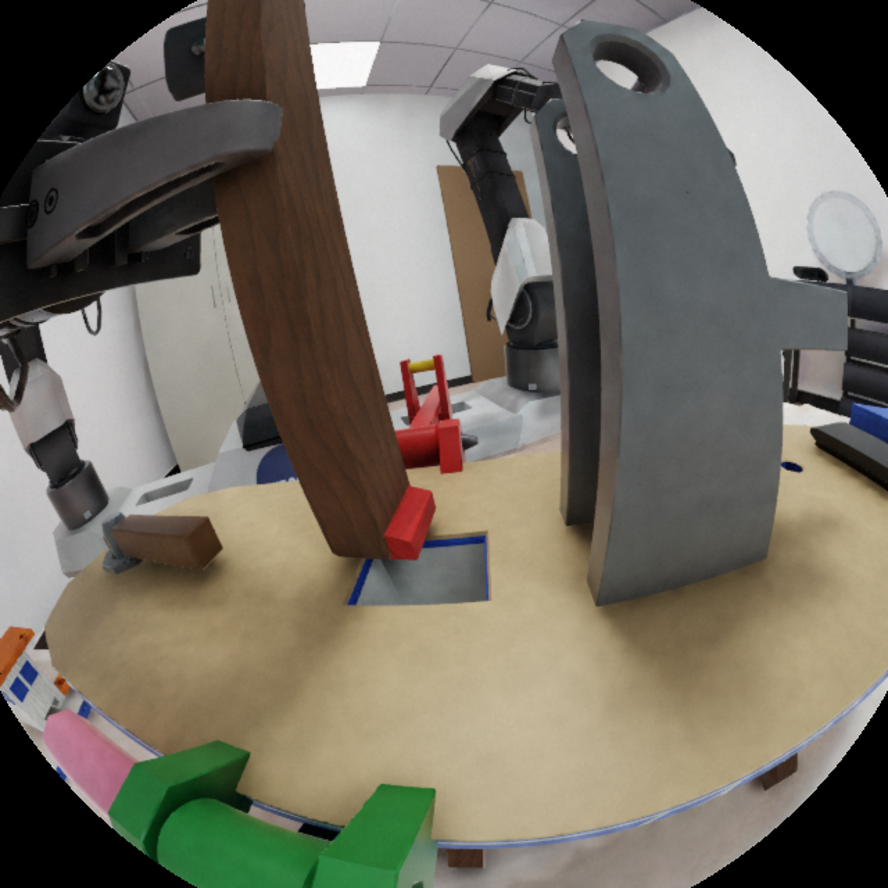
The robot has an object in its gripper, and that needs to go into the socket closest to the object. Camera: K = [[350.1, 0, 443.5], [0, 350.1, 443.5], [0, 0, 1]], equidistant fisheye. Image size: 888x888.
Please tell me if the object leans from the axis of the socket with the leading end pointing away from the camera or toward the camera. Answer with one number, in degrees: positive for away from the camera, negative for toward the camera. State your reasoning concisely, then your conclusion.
If it were straight, the object would be seen about 58° from end-on
It's seen about 53° from end-on
Its tail end leans 58 - 53 = 5° toward the camera, so its leading end points away from the camera
So: 5

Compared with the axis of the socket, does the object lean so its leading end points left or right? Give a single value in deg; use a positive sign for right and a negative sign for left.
3

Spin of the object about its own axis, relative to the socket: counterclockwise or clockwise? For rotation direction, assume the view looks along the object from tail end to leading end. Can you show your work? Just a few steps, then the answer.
Across its leading end, its midline runs from (352, 531) to (428, 532)
Matched to the socket, that would run from (350, 535) to (429, 528)
So it's rolled about 8° clockwise
So: Clockwise

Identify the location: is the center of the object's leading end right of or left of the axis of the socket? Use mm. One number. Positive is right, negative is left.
-5.4

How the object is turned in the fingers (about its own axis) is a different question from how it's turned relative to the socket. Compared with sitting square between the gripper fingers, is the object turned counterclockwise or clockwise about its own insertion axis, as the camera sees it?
Clockwise

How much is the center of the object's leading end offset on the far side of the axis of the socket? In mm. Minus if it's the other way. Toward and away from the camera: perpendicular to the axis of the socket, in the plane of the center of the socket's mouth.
13.4

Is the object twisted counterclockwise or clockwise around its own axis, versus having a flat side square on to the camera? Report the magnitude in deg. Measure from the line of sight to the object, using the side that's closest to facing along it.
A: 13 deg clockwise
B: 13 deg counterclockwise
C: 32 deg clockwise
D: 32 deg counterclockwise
C
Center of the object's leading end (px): (388, 532)
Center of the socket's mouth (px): (420, 567)
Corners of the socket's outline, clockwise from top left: (370, 540), (487, 531), (490, 599), (343, 604)
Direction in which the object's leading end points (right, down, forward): [0.19, 0.88, 0.43]
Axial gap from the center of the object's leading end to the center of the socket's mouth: 3.1 mm
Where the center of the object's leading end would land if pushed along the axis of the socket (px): (391, 542)
